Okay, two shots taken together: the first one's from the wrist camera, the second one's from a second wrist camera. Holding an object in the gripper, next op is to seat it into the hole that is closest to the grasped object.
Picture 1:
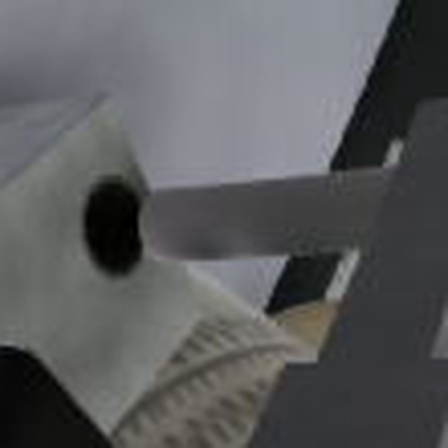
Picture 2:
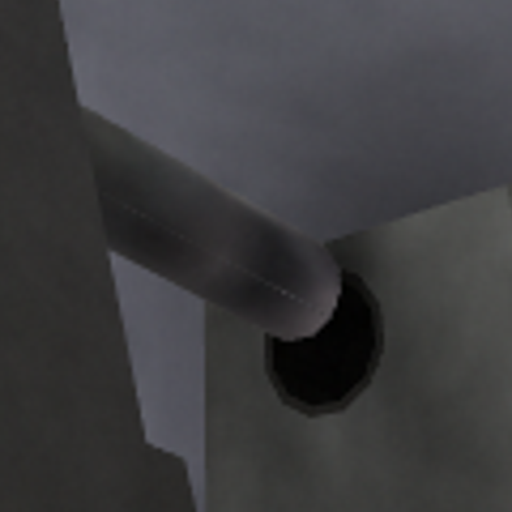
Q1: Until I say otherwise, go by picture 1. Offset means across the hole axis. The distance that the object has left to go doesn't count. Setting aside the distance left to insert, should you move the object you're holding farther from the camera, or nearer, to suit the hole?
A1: Nearer

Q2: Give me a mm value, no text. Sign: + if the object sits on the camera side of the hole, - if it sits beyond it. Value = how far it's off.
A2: -3.8

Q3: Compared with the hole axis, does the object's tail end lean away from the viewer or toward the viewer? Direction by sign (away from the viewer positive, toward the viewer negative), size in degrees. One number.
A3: +1

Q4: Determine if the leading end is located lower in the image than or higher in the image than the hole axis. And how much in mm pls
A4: Lower, 0.3 mm
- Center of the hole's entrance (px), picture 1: (115, 227)
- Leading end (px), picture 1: (157, 226)
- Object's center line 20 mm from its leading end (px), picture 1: (268, 218)
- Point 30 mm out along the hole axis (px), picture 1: (280, 214)
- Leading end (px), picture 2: (302, 292)
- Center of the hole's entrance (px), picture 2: (321, 339)
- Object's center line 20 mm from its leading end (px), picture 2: (175, 222)
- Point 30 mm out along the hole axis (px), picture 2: (125, 241)
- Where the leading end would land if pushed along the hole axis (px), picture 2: (334, 308)
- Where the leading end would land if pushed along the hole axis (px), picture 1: (130, 228)
